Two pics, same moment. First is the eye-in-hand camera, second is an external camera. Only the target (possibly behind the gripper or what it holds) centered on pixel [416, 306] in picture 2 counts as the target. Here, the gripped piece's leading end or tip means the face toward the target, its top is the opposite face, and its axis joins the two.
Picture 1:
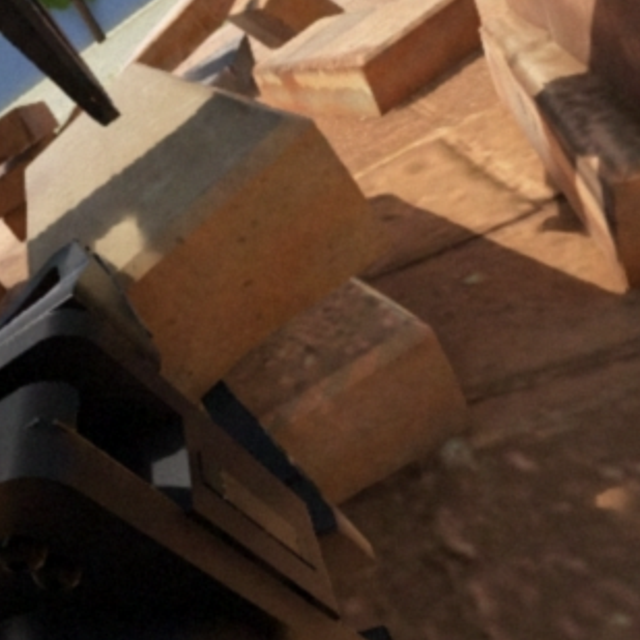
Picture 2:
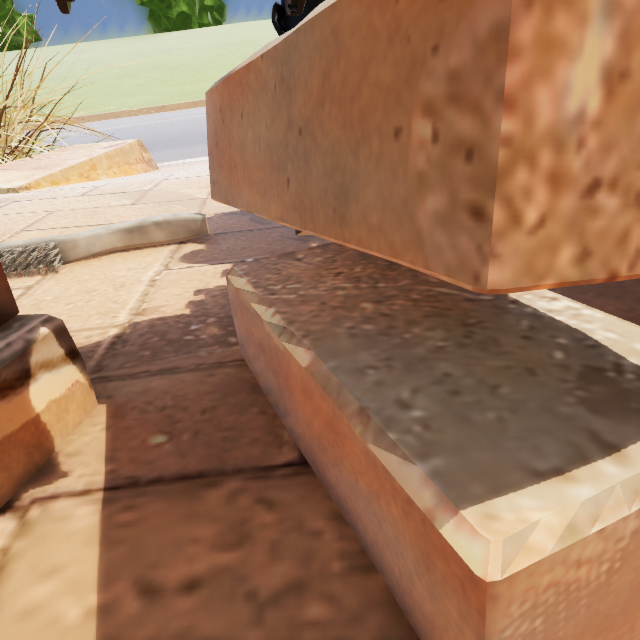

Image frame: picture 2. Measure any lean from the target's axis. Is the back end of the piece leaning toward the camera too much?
No
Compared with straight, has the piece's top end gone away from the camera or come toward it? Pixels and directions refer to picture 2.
Away
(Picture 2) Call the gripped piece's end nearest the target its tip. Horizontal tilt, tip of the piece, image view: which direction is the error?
Left
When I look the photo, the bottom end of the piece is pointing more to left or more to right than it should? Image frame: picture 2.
left
